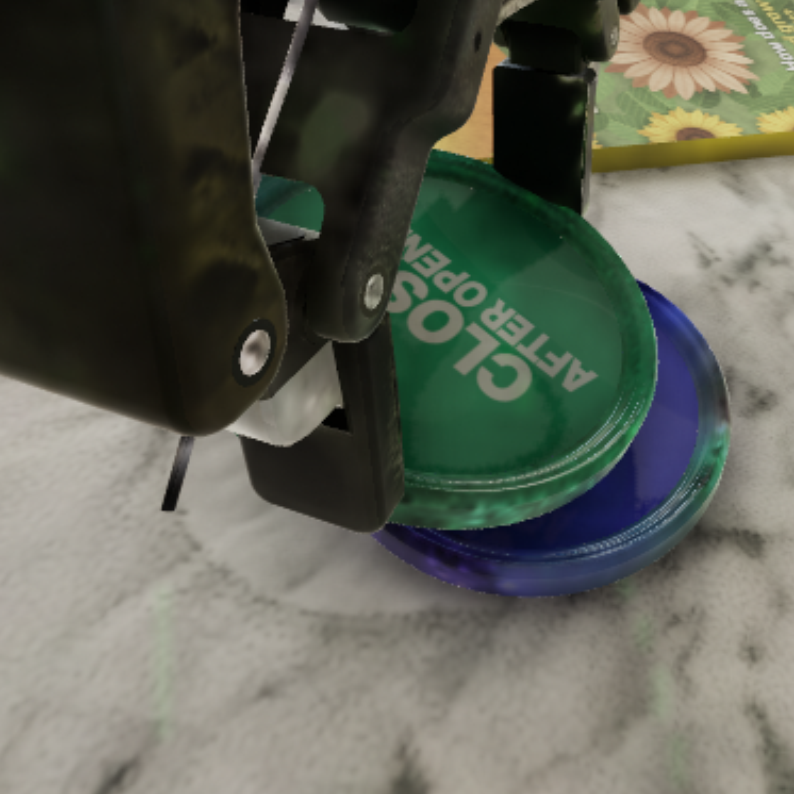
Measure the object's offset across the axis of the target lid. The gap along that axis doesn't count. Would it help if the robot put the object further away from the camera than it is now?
Yes
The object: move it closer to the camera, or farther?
Farther
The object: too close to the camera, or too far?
Too close
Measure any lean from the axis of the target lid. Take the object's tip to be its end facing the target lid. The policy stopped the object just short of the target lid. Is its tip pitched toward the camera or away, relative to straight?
Its tip is pitched away from the camera.
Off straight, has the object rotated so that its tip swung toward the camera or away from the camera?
Away from the camera
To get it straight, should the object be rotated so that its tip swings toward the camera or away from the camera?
Toward the camera
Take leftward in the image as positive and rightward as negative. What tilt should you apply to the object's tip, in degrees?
-15.4°
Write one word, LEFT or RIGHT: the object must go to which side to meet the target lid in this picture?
RIGHT
